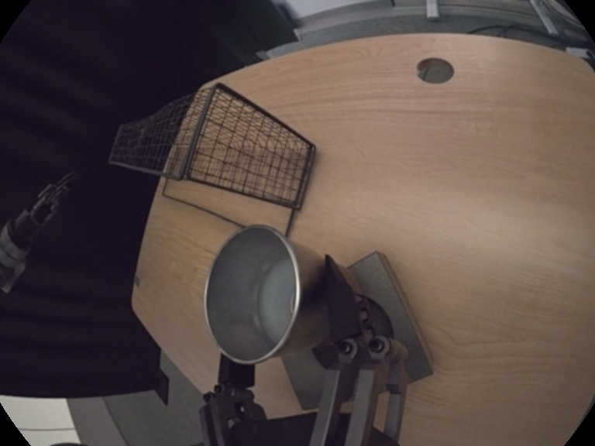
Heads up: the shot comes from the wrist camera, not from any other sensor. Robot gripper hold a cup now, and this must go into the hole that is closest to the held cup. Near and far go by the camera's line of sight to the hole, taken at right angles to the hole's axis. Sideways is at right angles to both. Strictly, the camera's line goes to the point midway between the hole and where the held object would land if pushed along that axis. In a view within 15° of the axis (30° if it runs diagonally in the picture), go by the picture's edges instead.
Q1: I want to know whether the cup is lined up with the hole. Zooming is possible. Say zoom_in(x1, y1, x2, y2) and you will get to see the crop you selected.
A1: zoom_in(240, 200, 480, 440)
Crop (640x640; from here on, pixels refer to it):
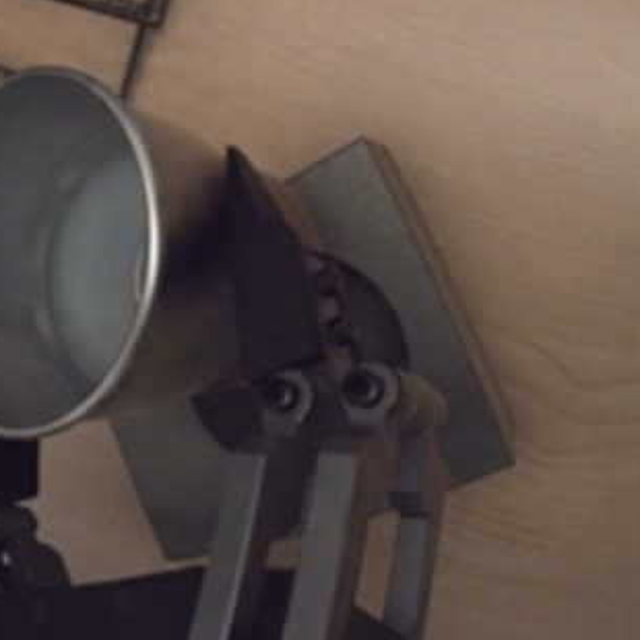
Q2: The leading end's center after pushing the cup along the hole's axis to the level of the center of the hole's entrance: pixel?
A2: [229, 274]
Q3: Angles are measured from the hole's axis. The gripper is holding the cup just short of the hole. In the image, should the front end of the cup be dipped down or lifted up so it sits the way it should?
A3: up
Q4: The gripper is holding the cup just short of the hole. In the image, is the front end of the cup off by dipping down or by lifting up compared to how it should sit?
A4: down
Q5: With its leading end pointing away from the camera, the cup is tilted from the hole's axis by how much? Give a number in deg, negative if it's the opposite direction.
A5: -3
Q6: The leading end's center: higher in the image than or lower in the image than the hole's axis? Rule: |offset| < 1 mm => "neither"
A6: higher
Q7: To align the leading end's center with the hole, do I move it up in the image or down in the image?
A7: down
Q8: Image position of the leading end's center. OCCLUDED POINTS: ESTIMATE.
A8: [220, 275]
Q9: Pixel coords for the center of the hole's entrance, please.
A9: [289, 366]
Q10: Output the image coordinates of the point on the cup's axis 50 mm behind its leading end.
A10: [111, 263]
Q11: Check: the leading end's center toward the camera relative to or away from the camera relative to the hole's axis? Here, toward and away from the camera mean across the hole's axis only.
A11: away
